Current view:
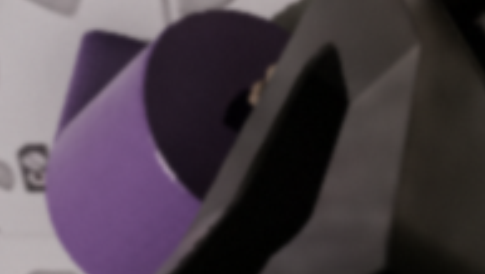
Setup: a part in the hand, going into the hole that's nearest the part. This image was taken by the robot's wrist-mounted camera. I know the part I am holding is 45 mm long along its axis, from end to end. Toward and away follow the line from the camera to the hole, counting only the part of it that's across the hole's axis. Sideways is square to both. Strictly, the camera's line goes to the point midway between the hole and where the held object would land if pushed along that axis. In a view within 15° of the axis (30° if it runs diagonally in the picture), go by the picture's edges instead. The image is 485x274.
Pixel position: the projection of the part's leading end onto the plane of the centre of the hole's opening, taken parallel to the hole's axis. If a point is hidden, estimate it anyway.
[237, 125]
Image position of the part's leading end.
[274, 95]
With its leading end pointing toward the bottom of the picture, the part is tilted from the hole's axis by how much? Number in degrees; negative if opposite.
-6
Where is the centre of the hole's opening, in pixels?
[252, 115]
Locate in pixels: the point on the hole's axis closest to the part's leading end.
[288, 86]
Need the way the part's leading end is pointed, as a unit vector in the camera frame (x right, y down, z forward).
[-0.60, 0.35, 0.73]
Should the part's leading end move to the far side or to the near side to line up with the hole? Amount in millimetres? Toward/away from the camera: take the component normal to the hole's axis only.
3 mm to the far side
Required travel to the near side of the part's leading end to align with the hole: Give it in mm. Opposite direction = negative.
-3
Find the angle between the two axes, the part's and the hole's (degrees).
6
